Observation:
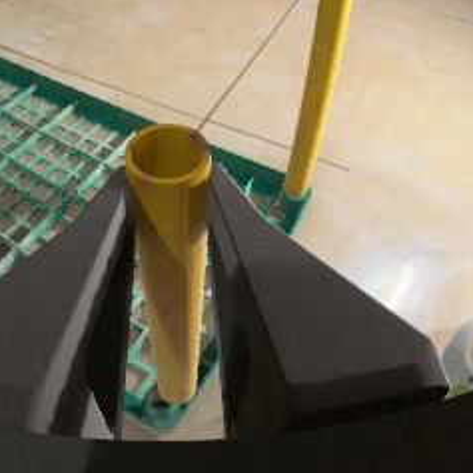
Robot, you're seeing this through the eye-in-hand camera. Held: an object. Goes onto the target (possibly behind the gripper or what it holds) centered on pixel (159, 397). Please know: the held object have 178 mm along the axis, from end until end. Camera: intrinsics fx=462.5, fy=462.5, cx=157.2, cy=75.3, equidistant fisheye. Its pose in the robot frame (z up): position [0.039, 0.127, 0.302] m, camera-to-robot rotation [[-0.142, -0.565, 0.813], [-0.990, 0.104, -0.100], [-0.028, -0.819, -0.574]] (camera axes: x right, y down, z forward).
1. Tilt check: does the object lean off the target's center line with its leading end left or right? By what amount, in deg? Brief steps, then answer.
Leading end at x=177, y=388
50 mm back along its center line: x=175, y=357
If it were straight, that would be at x=177, y=357
The difference has a component of 1.9 px left
At about 2.3 px/mm, that's 1.9 / 2.3 = 0.8 mm
Its rear end leans asin(0.8 / 50) = 1° that way, so its leading end points right
=> right, 1°

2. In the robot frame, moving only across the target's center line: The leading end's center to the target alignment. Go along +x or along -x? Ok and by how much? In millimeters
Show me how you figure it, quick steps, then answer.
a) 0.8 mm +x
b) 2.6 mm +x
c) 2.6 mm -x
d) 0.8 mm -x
Move right ≈ -9.3 mm, along [-0.12, -0.99, 0.00]
Move farther from the camera ≈ -3.8 mm, along [0.99, -0.12, 0.00]
x: -9.3 × -0.12 + -3.8 × 0.99 = -2.6 mm
=> c

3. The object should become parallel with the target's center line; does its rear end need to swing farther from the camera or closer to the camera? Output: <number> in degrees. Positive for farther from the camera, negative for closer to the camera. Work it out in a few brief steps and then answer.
Leading end at x=177, y=388
50 mm back along its center line: x=175, y=357
If it were straight, that would be at x=177, y=357
The difference has a component of 0.8 px farther from the camera
At about 2.03 px/mm, that's 0.8 / 2.03 = 0.4 mm
Its rear end leans asin(0.4 / 50) = 0° that way
=> 0

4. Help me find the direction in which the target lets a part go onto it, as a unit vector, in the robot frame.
[0.00, 0.00, -1.00]

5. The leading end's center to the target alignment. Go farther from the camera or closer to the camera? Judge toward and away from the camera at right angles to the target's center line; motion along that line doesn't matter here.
closer
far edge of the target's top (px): x=159, y=384
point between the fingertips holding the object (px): x=169, y=182
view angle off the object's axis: 17°
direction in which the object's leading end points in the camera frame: [0.04, 0.82, 0.57]
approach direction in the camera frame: [0.03, 0.82, 0.57]

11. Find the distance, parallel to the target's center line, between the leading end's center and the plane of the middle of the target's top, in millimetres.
Hard to tell at this size: probably 0 to 26 mm. A closer look would help.
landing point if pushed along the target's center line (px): x=176, y=390
